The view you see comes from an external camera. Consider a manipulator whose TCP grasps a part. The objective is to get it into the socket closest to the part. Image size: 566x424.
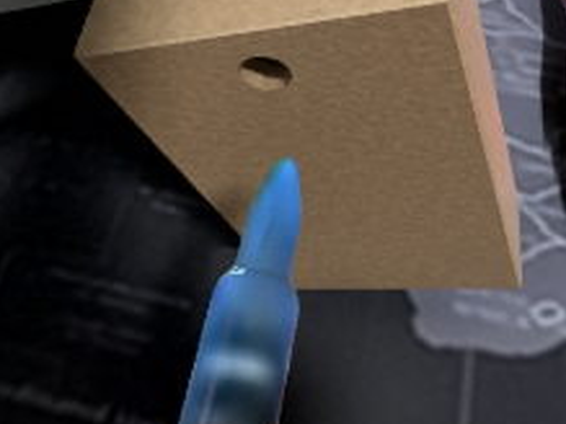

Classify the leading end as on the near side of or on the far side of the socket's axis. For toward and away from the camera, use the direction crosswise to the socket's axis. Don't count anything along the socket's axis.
near side

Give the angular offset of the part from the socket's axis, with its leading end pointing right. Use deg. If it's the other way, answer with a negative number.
0

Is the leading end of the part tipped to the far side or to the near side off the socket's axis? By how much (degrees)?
0°

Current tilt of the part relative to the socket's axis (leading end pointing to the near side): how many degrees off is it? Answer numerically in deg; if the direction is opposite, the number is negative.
0
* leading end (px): [286, 159]
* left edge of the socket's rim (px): [237, 69]
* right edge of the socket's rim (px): [291, 78]
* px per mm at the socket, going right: 8.5
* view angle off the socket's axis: 54°
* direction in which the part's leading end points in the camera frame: [0.15, -0.84, 0.53]
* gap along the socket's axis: 12.1 mm
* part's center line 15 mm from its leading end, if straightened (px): [265, 294]
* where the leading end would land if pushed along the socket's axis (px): [300, 69]
